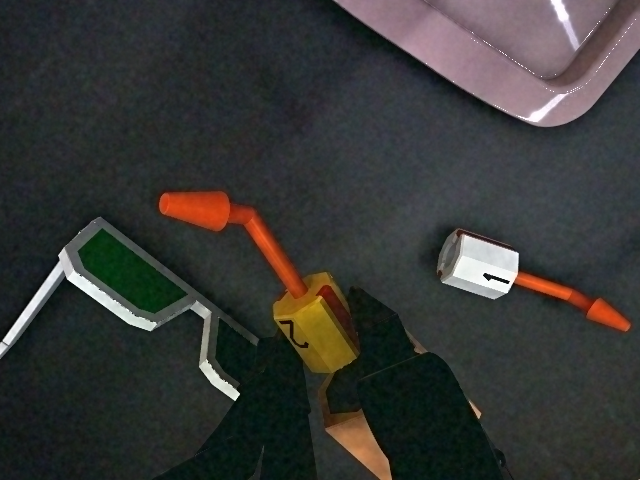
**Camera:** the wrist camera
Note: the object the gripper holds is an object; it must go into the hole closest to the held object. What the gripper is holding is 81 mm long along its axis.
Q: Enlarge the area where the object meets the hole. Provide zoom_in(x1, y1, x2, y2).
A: zoom_in(150, 100, 530, 480)
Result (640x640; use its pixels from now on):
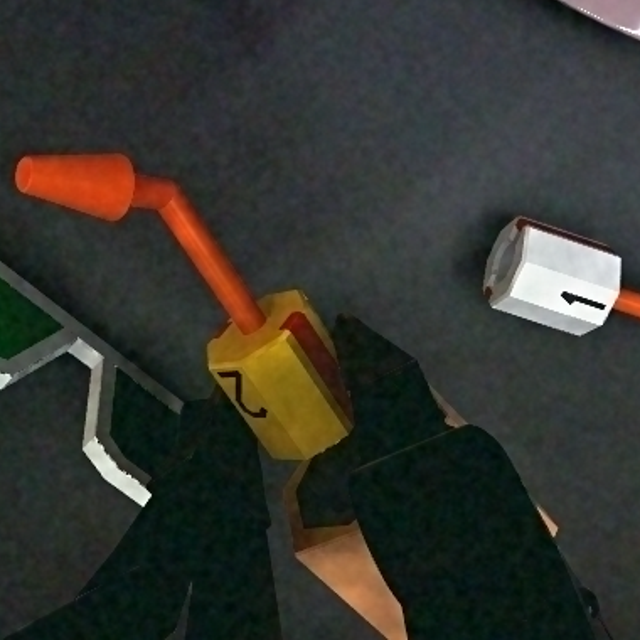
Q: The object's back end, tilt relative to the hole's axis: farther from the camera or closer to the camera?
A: closer
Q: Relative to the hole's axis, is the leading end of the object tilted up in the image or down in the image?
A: down
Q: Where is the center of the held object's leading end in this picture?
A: x=318, y=420
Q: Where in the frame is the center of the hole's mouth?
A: x=358, y=455
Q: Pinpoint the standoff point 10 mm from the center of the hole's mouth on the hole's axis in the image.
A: x=328, y=427
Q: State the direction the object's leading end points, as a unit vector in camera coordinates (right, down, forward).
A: [0.51, 0.80, 0.31]
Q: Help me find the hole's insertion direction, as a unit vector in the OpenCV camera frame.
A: [0.68, 0.70, 0.22]
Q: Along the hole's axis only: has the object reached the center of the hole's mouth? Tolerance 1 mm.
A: no
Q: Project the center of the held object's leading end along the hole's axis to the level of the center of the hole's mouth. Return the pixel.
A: x=360, y=460
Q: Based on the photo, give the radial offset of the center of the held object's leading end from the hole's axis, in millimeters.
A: 2.0
